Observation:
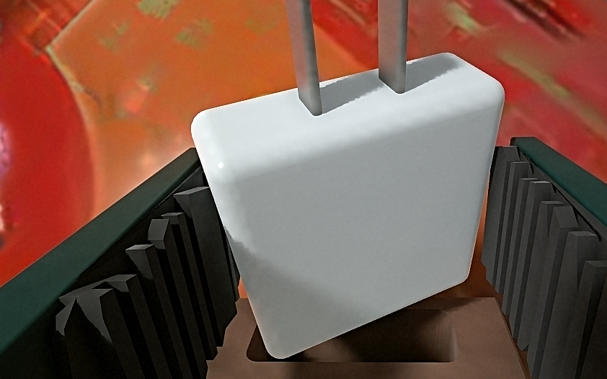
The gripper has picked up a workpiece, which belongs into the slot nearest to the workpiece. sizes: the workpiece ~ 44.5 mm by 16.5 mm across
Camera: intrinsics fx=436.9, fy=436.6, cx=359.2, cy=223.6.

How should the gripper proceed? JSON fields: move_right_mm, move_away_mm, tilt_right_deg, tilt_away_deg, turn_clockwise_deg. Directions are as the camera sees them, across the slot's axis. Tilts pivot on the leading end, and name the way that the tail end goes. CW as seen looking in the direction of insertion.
{"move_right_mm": -2.5, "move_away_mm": 0.3, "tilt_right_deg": 1, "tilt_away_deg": 16, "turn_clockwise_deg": 27}
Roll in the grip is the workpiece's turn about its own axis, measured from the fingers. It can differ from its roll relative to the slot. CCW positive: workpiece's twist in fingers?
+25°
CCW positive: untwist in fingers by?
-25°
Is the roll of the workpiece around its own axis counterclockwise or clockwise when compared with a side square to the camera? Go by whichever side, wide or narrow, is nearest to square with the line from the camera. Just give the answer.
counterclockwise
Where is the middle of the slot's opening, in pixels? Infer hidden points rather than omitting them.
x=353, y=333
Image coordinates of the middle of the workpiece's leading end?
x=362, y=294
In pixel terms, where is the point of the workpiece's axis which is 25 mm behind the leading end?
x=358, y=205
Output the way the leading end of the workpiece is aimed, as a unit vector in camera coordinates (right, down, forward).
[0.04, 0.73, 0.68]
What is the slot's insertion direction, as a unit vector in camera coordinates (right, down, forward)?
[0.04, 0.89, 0.45]
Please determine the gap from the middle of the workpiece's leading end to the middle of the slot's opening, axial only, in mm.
11 mm
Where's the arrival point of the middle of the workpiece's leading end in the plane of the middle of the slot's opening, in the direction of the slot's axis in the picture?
x=364, y=334
